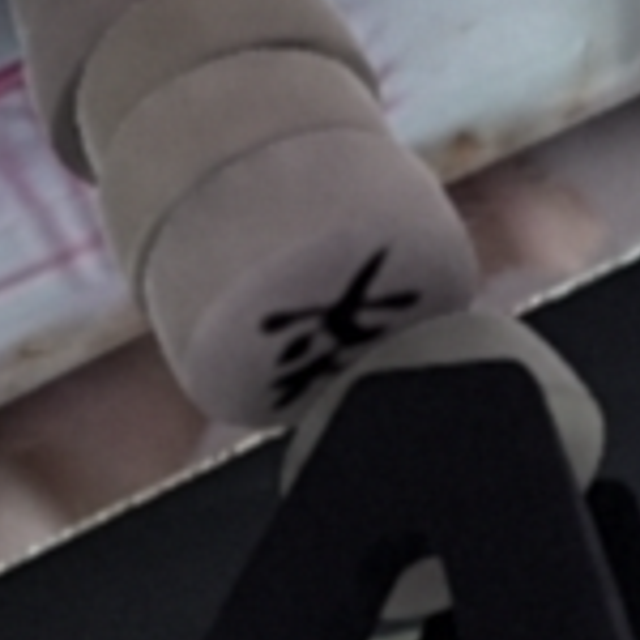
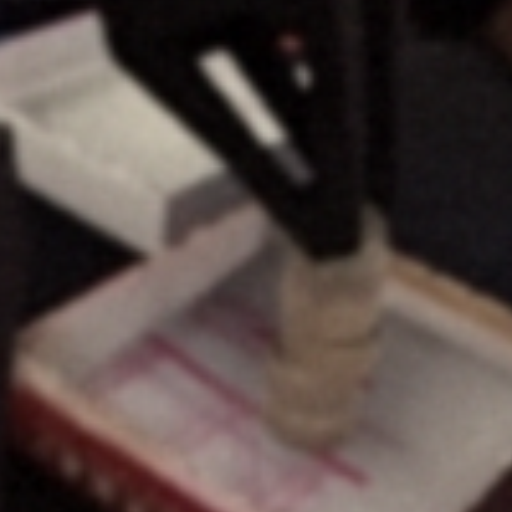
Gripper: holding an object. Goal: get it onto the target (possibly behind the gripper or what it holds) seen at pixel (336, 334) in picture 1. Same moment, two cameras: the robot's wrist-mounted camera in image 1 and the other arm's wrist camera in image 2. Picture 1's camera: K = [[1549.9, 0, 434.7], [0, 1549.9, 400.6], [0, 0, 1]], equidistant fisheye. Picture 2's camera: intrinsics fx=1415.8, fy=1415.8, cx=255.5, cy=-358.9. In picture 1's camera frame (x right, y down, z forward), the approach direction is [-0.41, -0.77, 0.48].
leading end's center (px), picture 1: [411, 428]
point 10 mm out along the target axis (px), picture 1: [385, 430]
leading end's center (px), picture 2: [327, 247]
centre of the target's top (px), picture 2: [340, 246]
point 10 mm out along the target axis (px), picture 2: [345, 211]
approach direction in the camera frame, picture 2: [-0.12, 0.98, 0.13]
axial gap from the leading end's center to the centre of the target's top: 4.9 mm
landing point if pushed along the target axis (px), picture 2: [325, 265]
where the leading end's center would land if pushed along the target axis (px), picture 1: [388, 384]

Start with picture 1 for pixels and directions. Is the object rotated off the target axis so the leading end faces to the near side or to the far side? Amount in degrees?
5 degrees to the far side

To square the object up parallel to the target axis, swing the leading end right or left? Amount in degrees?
10 degrees right

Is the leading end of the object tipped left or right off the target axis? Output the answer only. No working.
left

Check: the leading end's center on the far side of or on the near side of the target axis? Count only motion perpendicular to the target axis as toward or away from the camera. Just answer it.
far side

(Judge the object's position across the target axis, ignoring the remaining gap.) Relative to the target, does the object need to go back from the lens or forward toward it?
Forward toward the lens, 11.0 mm.

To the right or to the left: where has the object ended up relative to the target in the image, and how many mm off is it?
To the right, 2.0 mm

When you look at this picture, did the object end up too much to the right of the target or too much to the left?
right

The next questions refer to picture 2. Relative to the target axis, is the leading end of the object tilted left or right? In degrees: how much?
11 degrees left

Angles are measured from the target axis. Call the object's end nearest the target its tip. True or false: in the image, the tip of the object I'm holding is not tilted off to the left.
False

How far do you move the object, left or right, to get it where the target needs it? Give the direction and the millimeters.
3.3 mm right

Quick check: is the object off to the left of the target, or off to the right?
It's off to the left.
